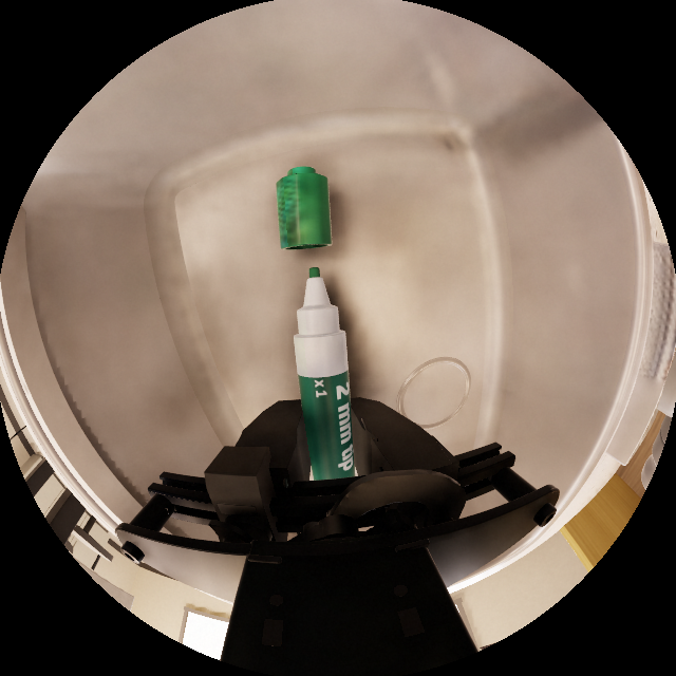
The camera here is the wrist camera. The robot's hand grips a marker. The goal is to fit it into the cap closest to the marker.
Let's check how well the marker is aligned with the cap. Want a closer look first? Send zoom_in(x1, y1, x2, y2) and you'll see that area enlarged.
zoom_in(210, 210, 380, 380)
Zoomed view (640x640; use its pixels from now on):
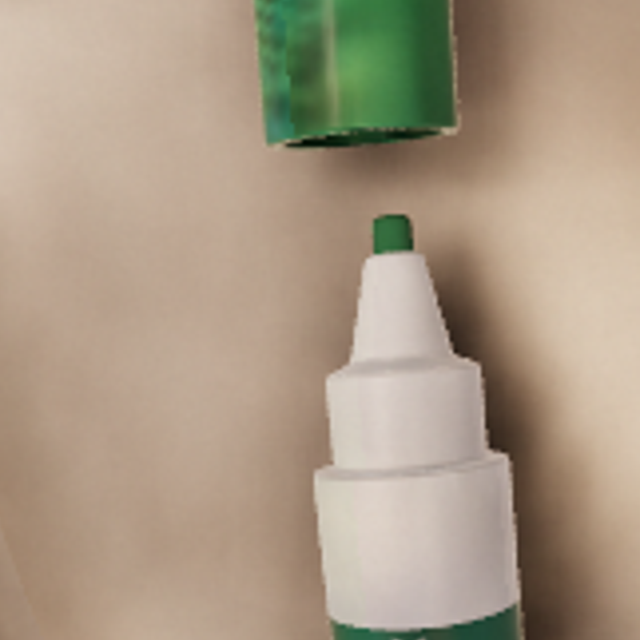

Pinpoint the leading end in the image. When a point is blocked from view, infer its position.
[391, 216]

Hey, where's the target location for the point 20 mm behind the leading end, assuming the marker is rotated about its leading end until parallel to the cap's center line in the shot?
[410, 434]

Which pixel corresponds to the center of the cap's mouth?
[362, 139]

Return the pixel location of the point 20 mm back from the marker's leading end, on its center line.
[409, 441]

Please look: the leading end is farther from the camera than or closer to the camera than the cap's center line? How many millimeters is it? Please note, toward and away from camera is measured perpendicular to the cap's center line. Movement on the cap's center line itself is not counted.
Can't tell exactly from this view: probably between 2.0 mm closer and 16.0 mm farther. I'd look again from closer, or from another side.

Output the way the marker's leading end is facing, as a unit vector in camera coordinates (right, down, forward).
[-0.08, -0.99, -0.13]

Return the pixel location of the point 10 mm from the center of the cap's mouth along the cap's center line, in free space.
[372, 250]

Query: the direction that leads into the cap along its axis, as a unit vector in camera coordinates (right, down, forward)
[-0.07, -0.95, -0.31]

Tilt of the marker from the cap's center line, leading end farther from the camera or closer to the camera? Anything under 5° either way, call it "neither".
Farther

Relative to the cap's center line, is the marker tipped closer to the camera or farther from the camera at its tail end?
Closer

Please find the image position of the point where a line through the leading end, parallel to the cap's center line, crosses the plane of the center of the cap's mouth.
[384, 137]

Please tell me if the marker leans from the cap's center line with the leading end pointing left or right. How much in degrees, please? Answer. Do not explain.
1° right

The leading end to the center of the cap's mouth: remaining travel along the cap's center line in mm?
7.1 mm
